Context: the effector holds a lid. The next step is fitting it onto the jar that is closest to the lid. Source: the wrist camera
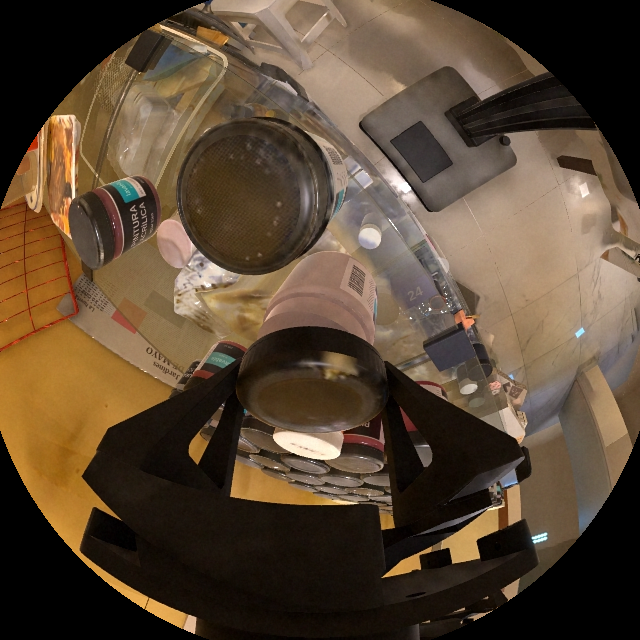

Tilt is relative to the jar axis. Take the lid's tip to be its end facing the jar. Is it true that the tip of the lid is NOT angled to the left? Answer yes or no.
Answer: no
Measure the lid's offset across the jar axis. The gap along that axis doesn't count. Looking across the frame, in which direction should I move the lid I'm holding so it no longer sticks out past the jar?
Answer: To the left.
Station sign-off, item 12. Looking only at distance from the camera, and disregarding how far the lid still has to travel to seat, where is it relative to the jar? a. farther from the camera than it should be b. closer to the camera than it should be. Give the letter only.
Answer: b
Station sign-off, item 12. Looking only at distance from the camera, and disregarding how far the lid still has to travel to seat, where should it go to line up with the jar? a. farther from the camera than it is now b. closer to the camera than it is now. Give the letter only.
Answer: a
